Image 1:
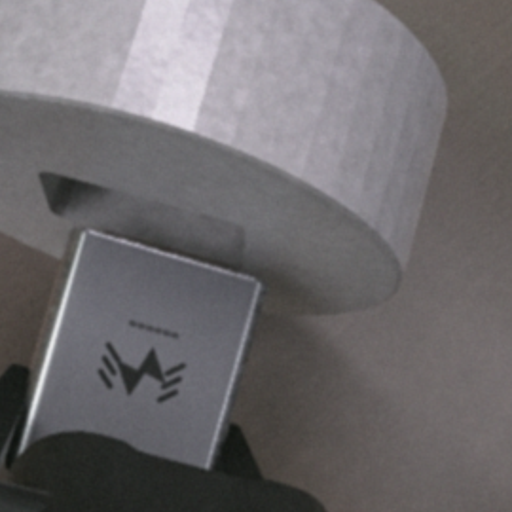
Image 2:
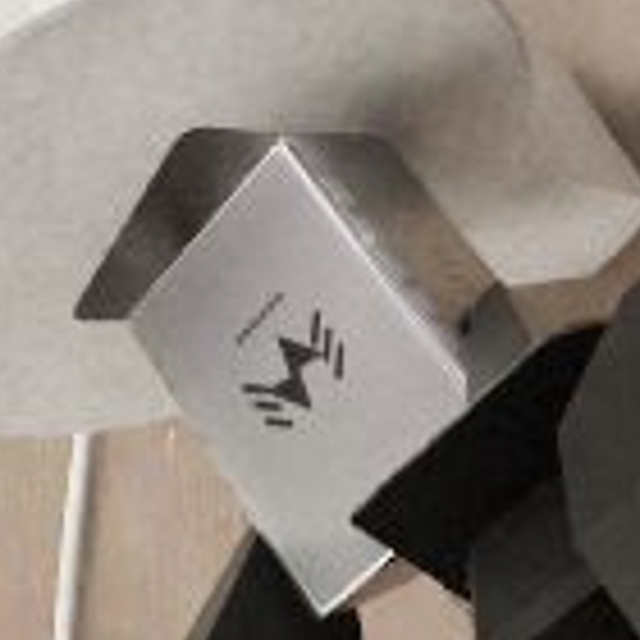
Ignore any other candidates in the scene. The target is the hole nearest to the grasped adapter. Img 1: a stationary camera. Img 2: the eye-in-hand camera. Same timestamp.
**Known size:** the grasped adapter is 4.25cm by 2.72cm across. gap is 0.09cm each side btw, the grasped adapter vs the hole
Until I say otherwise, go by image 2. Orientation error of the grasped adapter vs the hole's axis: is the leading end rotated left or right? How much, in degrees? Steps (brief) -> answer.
Leading end at [254, 228]
30 mm back along its center line: [370, 389]
If it were straight, that would be at [333, 395]
The difference has a component of 37.5 px right
At about 7.23 px/mm, that's 37.5 / 7.23 = 5.2 mm
Its rear end leans asin(5.2 / 30) = 10° that way, so its leading end points left
So: 10 degrees left
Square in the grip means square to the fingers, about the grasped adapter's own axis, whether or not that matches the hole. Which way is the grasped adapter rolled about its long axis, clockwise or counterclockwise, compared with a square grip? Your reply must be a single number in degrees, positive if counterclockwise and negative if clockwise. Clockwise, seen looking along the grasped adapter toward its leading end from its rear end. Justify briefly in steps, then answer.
Across its leading end, its midline runs from [174, 318] to [342, 129]
Square in the fingers, that would run from [172, 319] to [344, 129]
So it's rolled about 1° counterclockwise
So: 1
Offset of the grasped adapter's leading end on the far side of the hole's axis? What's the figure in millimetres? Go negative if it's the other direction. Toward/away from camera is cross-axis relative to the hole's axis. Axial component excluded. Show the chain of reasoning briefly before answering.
Image 2: leading end at [254, 228], hole at [204, 232]
Image 1: leading end at [168, 254], hole at [143, 220]
Let g be the gap along the axis, d the offset away from image 2's camera, and s the offset to the right in image 2
s ≈ 7.1 mm
In image 2 it looks 2.5 mm out along the axis: 0.83 g + 0.55 d - 0.01 s = 2.5
In image 1 it looks 7.1 mm across the axis (right is positive): -0.65 d + 0.76 s = 7.1
Solving: g = 4.8 mm, d = -2.6 mm
So: -2.6
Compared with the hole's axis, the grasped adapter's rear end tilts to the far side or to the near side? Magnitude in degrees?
10 degrees to the far side
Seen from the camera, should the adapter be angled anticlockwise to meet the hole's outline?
Yes
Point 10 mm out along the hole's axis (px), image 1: [130, 263]
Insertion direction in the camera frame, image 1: [0.27, -0.93, 0.25]
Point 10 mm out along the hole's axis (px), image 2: [227, 283]
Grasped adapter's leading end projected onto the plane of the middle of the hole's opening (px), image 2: [243, 203]
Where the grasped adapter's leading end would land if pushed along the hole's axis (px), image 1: [174, 233]
